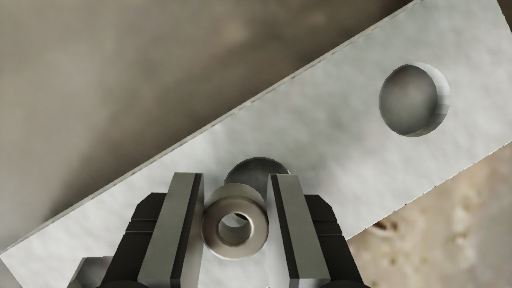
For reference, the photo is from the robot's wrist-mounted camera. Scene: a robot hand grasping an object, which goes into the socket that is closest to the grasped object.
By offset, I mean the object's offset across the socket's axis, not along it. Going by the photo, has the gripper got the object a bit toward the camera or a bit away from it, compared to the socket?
A bit away from the camera, 3.3 mm.
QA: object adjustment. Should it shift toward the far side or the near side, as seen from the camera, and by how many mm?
Near side, 3.3 mm
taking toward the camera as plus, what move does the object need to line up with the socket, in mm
+3.3 mm
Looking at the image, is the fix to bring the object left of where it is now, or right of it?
The fix is to bring it right.
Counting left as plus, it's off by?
7.4 mm
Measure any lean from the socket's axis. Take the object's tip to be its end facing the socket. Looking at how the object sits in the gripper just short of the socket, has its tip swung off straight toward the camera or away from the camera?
Its tip has swung 4° toward the camera.
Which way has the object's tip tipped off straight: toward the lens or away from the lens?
Toward the lens, by 4°.
